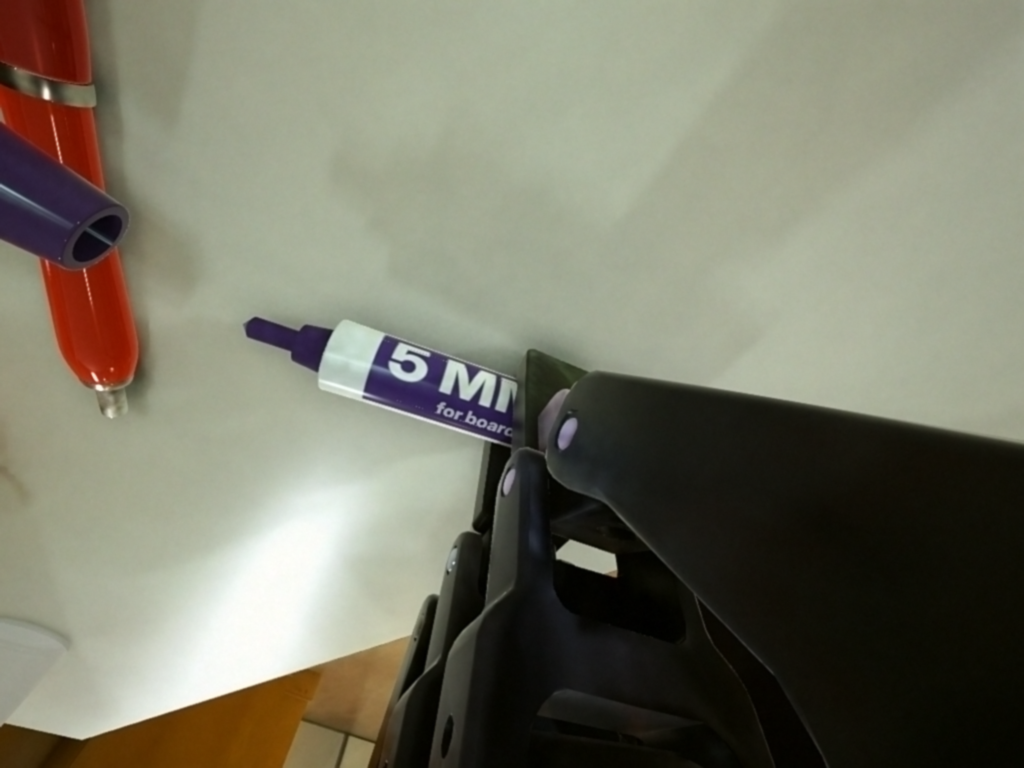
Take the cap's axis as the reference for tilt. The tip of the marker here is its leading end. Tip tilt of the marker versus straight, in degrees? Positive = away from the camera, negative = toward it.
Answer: +17°

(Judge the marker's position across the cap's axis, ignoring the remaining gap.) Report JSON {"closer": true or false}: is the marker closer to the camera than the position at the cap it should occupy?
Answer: {"closer": true}

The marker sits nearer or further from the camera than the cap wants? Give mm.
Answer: Nearer, 4 mm.

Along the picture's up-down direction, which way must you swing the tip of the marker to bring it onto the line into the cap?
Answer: Upward

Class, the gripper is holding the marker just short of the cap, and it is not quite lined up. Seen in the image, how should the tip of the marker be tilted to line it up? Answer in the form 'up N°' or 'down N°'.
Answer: up 13°
